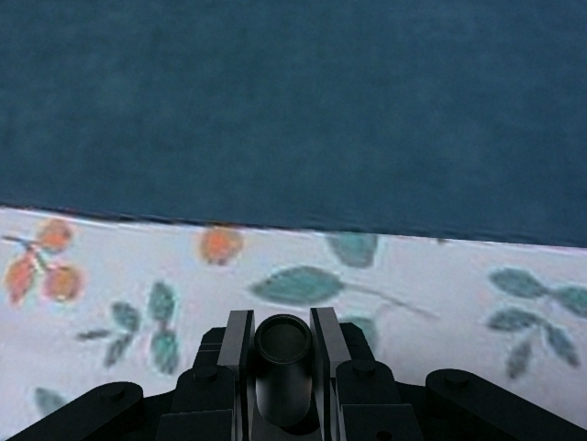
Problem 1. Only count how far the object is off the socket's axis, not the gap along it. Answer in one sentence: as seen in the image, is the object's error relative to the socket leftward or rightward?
Its error is leftward.
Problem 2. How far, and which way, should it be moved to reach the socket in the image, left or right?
5.2 mm right
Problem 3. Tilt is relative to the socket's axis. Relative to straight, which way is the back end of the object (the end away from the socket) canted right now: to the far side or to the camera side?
Camera side
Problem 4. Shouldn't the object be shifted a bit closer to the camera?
No
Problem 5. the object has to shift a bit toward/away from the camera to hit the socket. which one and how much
away, 1.9 mm
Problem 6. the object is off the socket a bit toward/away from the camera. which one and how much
toward, 1.9 mm
